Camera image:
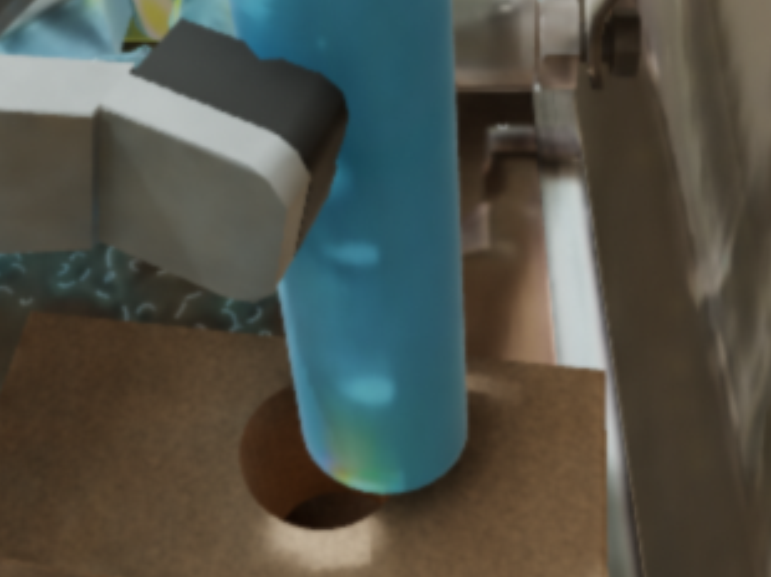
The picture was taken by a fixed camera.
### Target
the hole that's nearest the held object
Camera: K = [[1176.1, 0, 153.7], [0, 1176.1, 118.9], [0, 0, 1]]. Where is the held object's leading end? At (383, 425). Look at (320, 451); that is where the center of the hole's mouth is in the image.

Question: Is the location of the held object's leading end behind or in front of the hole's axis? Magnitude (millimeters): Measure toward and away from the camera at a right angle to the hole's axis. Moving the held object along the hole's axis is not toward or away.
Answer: behind, 0.6 mm

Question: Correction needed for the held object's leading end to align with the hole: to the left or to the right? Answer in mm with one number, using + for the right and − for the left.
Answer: -8.5

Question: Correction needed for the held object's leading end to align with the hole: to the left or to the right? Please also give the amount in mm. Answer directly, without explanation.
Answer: left, 8.5 mm

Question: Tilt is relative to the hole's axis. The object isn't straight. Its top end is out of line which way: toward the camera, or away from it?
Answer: away

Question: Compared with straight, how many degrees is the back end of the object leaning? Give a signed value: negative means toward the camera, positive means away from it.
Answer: +8.2°
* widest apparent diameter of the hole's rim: 165 px
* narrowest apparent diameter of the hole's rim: 149 px
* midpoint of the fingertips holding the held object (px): (389, 94)
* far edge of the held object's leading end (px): (373, 363)
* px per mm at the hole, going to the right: 7.7
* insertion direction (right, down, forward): [0.19, 0.69, 0.70]
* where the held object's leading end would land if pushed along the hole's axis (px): (385, 440)
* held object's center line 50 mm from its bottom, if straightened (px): (357, 170)
